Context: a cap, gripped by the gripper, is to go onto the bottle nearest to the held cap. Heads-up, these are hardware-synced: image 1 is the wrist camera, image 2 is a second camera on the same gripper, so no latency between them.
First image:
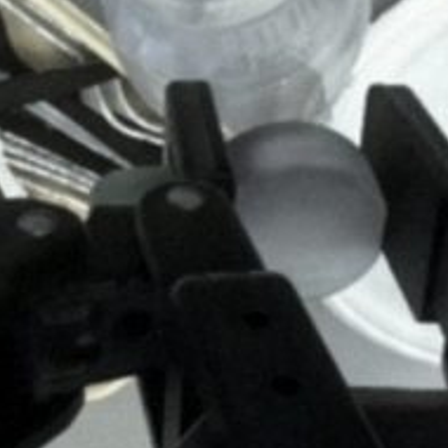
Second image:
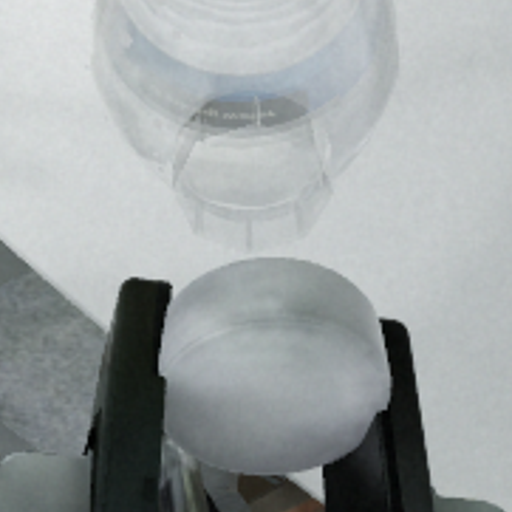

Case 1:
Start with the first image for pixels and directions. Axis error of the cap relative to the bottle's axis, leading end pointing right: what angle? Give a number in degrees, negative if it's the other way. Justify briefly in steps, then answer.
Leading end at (282, 190)
10 mm back along its center line: (293, 230)
If it were straight, that would be at (293, 230)
The difference has a component of 0.1 px right
At about 6.41 px/mm, that's 0.1 / 6.41 = 0.0 mm
Its rear end leans asin(0.0 / 10) = 0° that way
Answer: 0

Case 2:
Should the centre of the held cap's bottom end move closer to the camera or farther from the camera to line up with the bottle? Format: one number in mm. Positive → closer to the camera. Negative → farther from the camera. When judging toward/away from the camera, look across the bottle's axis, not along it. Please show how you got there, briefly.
The first image: leading end at (282, 190), bottle at (268, 130)
The second image: leading end at (268, 340), bottle at (254, 192)
Let g be the gap along the axis, d the offset away from the first image's camera, and s the offset to the right in the first image
s ≈ -0.6 mm
In the first image it looks 10.2 mm out along the axis: 0.59 g + 0.81 d = 10.2
In the second image it looks 19.8 mm out along the axis: 0.58 g - 0.82 d + 0.02 s = 19.8
Solving: g = 25.6 mm, d = -6.1 mm
Answer: -6.1

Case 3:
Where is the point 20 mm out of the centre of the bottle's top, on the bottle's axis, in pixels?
(287, 195)

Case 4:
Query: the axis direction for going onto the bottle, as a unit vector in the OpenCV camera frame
[0.01, -0.50, 0.86]

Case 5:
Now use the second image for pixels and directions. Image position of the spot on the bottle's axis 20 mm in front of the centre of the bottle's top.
(259, 278)

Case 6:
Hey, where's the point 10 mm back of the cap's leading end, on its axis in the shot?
(271, 394)

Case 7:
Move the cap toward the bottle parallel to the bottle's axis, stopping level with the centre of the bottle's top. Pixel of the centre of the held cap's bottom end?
(261, 224)

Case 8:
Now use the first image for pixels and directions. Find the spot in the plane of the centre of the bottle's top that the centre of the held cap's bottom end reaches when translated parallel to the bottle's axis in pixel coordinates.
(258, 105)

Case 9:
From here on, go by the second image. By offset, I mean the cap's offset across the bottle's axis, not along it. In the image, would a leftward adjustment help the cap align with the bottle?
Yes

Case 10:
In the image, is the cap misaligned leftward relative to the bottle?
No
